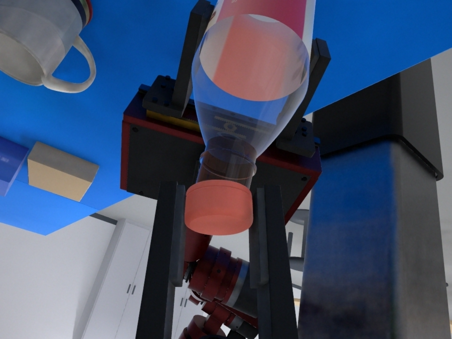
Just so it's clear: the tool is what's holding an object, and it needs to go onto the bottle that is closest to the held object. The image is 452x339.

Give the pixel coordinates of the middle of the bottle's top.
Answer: (221, 190)
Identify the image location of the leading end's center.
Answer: (219, 194)
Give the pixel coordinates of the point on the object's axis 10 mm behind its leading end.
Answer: (218, 215)
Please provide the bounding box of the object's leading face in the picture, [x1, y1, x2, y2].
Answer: [186, 178, 251, 207]
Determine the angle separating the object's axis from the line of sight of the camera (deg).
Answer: 64.0
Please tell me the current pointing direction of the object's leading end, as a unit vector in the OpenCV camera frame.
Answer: [0.01, -0.86, 0.51]
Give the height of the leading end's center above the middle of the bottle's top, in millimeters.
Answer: 3.8
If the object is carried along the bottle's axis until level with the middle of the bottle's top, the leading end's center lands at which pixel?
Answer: (220, 186)
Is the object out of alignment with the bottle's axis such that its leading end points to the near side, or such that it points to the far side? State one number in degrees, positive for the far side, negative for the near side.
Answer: 5.9
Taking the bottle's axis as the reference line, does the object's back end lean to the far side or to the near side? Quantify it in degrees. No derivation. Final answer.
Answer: 5.9° to the near side
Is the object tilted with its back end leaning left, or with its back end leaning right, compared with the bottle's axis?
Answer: Right
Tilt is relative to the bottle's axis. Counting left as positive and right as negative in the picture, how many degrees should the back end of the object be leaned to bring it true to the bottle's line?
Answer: 11.0°
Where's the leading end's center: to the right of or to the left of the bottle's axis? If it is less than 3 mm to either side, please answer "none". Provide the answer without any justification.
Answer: none
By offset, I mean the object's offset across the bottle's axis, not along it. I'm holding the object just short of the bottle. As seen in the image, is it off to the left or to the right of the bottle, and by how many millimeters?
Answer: To the left, 0.8 mm
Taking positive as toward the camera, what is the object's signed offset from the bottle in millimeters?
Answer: +4.7 mm
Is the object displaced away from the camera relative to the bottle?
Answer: No
